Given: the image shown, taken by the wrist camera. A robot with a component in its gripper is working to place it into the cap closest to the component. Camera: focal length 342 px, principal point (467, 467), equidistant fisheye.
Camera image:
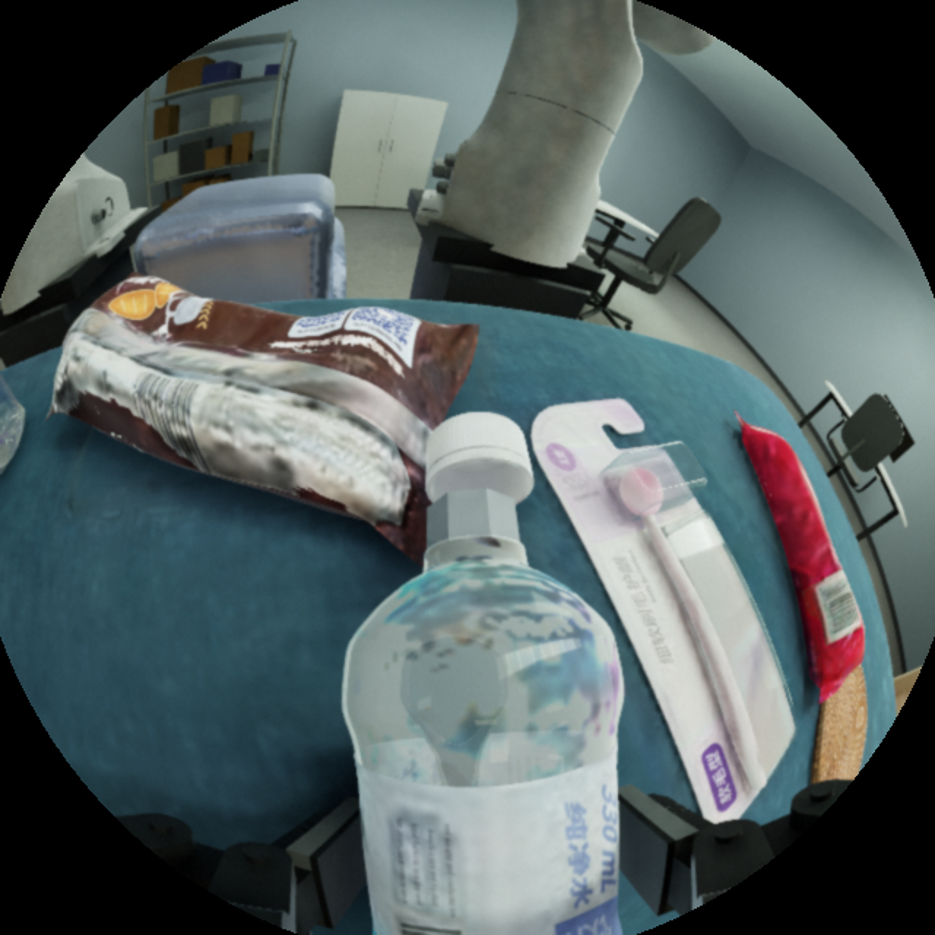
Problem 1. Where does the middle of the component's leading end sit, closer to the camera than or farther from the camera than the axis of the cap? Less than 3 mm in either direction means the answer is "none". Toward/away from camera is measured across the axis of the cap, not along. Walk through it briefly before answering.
Leading end at (472, 511), cap at (480, 490)
Gap along the axis ≈ 5.8 mm
Pushed straight in, it lands at (470, 493)
Its miss has a component of 2.9 px farther from the camera
Scale that way ≈ 1.84 px/mm
Offset = 2.9 / 1.84 = 1.6 mm
Answer: none
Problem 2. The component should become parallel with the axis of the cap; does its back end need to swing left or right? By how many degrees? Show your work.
Leading end at (472, 511)
50 mm back along its center line: (483, 703)
If it were straight, that would be at (486, 703)
The difference has a component of 2.7 px left
At about 4.47 px/mm, that's 2.7 / 4.47 = 0.6 mm
Its back end leans asin(0.6 / 50) = 1° that way, so its leading end points right
Answer: Right, 1 degree
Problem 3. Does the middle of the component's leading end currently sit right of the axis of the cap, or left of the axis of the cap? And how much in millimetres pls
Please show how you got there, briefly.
Leading end at (472, 511), cap at (480, 490)
Gap along the axis ≈ 5.8 mm
Pushed straight in, it lands at (470, 493)
Its miss has a component of 9.7 px left
Scale that way ≈ 3.57 px/mm
Offset = 9.7 / 3.57 = 2.7 mm
Answer: Left, 2.7 mm
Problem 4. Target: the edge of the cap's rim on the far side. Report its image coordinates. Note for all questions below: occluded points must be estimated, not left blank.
(481, 513)
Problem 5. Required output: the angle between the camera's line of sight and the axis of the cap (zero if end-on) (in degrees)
59 degrees
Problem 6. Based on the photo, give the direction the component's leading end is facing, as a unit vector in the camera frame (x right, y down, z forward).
[-0.05, -0.81, 0.59]
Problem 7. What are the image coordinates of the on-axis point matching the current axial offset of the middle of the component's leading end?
(482, 508)
